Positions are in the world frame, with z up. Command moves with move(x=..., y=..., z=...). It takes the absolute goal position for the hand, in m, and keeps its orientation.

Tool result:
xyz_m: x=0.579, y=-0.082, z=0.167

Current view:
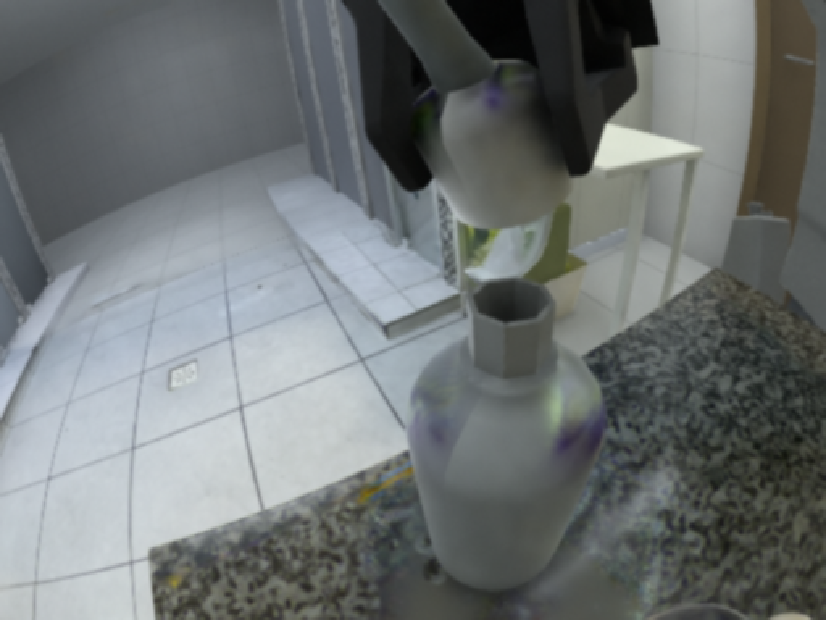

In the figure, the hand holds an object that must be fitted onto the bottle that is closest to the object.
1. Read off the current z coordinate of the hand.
0.167 m
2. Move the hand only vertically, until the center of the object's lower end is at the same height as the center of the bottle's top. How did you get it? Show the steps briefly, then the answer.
Now at x=0.579, y=-0.082, z=0.167
Move by x=0.000, y=0.000, z=-0.026
x: 0.579 + 0.000 = 0.579
y: -0.082 + 0.000 = -0.082
z: 0.167 - 0.026 = 0.141
=> move(x=0.579, y=-0.082, z=0.141)
